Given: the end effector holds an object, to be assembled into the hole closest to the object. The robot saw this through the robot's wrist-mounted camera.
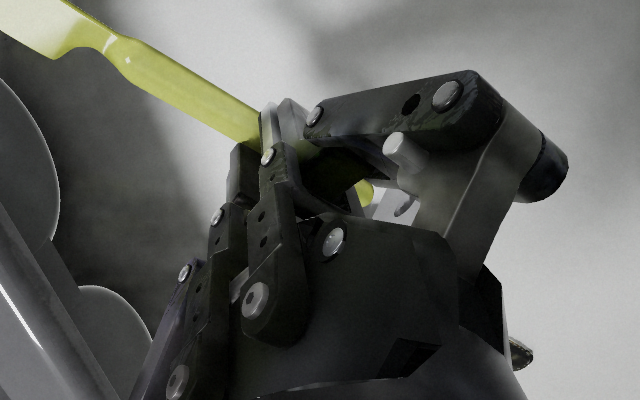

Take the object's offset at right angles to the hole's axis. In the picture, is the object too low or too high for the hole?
It's too low in the picture.
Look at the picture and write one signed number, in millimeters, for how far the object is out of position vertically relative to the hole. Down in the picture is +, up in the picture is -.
+6.4 mm
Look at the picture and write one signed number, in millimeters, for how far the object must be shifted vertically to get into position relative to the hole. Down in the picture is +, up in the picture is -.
-6.4 mm
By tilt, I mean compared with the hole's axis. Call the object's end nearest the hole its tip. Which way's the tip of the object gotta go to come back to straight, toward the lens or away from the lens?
Toward
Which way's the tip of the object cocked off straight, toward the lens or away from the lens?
Away
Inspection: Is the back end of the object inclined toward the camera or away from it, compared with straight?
The back end is inclined 4.4° toward the camera.
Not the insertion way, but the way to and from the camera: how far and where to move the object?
3.7 mm closer to the camera
